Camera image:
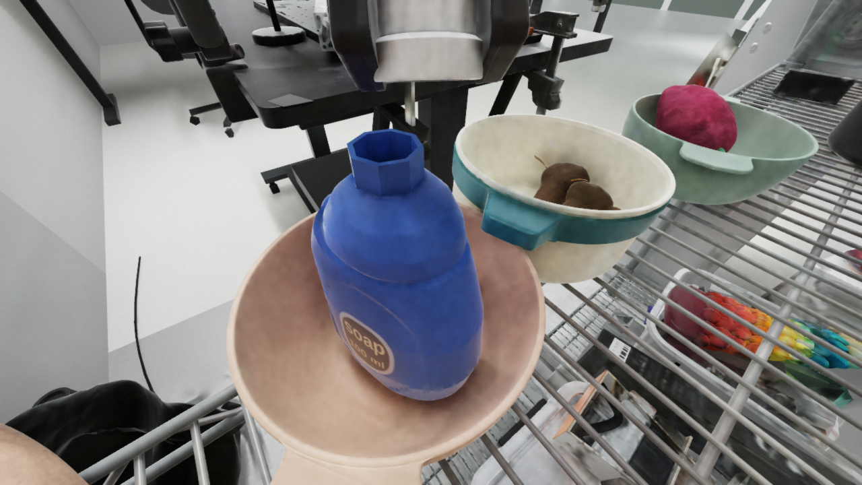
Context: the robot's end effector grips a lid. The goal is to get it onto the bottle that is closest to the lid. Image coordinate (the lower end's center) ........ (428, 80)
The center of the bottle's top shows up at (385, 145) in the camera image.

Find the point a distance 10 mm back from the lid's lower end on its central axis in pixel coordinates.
(426, 26)
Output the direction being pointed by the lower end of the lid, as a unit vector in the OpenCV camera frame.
[0.02, 0.88, 0.47]
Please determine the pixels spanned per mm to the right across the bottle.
4.0
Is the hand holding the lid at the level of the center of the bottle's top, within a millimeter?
no
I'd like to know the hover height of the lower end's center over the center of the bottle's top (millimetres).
14
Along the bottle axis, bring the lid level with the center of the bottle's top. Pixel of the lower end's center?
(428, 139)
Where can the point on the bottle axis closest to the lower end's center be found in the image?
(378, 85)
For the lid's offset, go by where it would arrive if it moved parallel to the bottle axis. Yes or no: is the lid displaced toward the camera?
No
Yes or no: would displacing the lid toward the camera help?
Yes
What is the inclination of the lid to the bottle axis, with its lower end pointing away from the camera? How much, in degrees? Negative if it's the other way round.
-18
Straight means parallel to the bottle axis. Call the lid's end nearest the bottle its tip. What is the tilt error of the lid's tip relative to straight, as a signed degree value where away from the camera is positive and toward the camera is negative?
-18°
